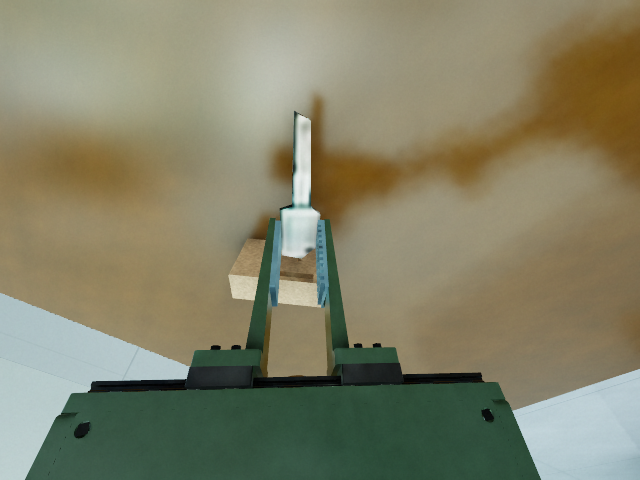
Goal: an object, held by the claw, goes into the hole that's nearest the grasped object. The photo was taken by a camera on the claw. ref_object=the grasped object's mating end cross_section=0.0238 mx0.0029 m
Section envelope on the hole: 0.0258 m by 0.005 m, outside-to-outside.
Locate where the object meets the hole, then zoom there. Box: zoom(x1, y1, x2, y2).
zoom(220, 130, 390, 300)
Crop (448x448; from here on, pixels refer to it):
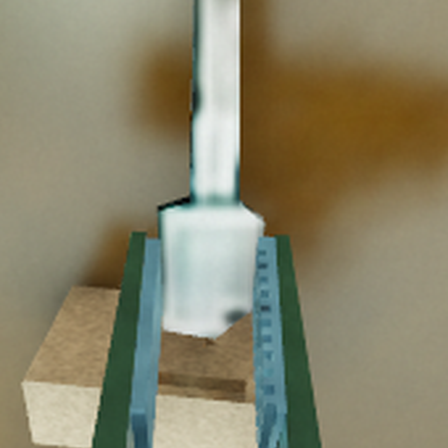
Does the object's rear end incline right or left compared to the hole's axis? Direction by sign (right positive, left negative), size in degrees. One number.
0
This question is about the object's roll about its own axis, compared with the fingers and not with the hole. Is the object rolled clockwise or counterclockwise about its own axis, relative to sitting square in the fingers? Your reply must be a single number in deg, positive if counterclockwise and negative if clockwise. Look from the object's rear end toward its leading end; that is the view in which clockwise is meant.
6
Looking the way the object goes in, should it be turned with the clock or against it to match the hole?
With it
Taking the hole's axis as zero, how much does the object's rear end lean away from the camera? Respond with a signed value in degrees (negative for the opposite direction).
0
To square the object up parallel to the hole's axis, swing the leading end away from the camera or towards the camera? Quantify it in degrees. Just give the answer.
0 deg
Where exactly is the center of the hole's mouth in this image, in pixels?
(199, 382)
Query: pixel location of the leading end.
(207, 335)
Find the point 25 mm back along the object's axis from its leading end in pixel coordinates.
(208, 255)
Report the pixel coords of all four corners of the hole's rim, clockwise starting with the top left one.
(154, 371), (247, 380), (245, 393), (151, 383)
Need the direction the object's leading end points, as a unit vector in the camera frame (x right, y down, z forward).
[-0.06, 0.81, 0.59]
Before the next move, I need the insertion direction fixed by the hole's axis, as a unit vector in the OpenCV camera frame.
[-0.06, 0.81, 0.59]
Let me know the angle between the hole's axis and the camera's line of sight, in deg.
46
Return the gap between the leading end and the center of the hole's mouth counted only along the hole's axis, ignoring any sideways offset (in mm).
16.8
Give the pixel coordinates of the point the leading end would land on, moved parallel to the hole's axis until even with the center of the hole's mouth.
(206, 382)
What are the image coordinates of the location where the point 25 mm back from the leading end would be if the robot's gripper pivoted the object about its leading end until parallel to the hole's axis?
(209, 255)
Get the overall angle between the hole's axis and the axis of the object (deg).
0
